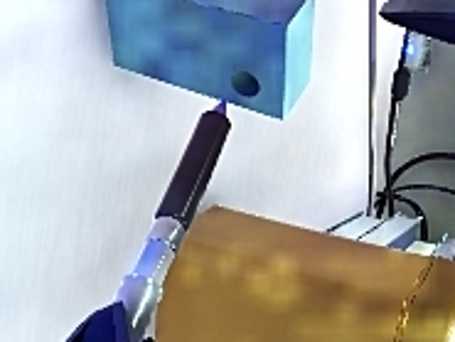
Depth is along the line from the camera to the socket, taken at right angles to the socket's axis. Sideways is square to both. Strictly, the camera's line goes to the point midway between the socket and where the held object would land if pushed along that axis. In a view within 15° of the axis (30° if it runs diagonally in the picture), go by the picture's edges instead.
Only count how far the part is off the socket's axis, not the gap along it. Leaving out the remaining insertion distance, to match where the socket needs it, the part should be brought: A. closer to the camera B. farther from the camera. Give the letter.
B
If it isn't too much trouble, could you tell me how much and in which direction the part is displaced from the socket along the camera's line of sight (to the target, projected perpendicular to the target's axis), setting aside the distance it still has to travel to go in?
4.2 mm toward the camera
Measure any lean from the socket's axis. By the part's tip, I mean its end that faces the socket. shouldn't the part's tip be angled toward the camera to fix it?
yes
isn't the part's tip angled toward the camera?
no
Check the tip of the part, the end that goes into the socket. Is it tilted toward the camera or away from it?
Away from it
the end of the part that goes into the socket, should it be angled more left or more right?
right
